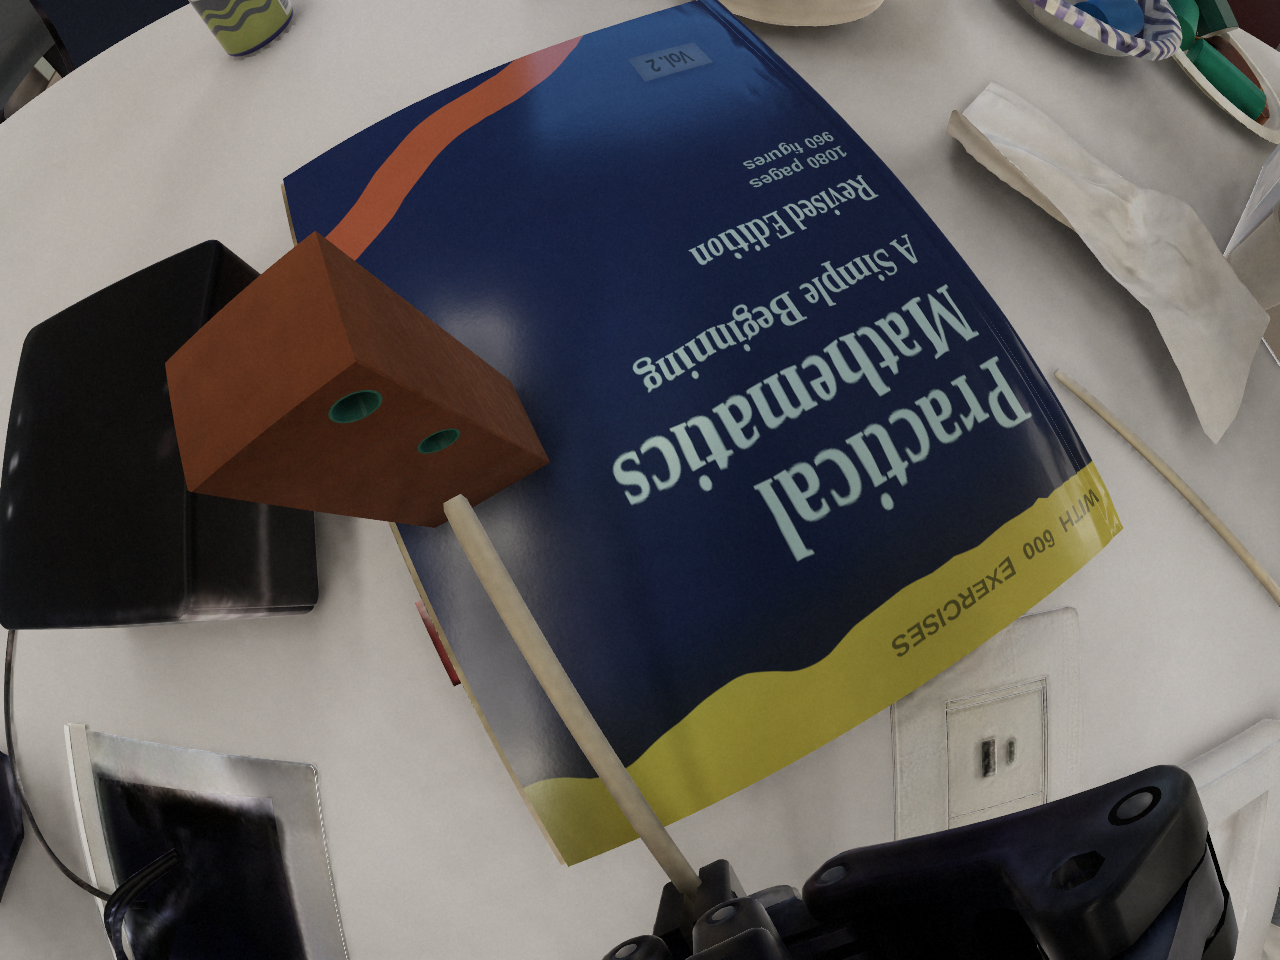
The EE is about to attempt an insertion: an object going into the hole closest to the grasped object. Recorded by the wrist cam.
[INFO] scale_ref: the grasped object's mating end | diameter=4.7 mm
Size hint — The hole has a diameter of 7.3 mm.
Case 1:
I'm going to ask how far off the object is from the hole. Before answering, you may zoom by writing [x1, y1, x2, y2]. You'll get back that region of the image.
[340, 390, 630, 680]
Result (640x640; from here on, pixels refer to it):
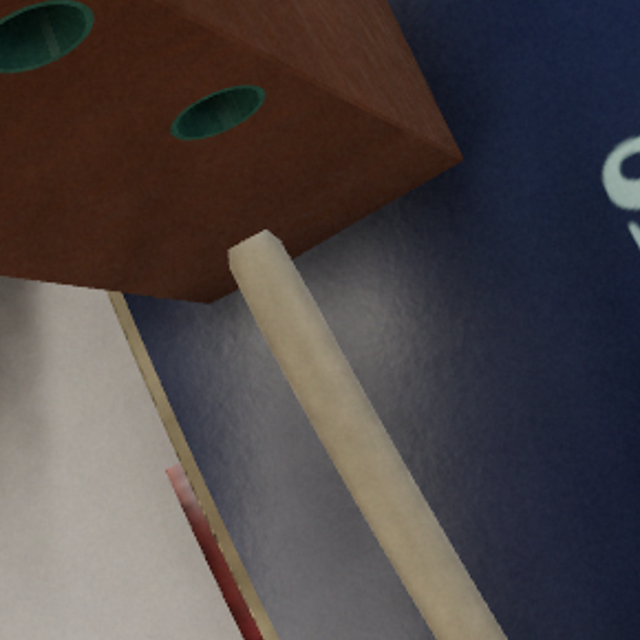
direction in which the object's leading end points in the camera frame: [-0.45, -0.89, -0.11]
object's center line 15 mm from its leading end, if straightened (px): (328, 420)
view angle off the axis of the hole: 67°
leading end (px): (247, 239)
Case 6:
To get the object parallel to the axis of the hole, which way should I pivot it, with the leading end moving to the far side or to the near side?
far side
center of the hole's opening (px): (218, 113)
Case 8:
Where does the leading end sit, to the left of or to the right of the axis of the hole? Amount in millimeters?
1.8 mm left
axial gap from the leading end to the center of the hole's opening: 12.3 mm
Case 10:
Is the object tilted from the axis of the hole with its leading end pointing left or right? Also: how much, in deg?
4° left
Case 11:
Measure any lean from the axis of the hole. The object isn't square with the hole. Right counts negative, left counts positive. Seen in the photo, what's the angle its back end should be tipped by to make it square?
4°
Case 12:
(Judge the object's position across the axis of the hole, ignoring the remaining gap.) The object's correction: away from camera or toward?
Away from the camera.
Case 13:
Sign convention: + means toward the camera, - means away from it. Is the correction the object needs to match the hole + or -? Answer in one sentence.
The correction is -.
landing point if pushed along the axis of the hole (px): (188, 100)
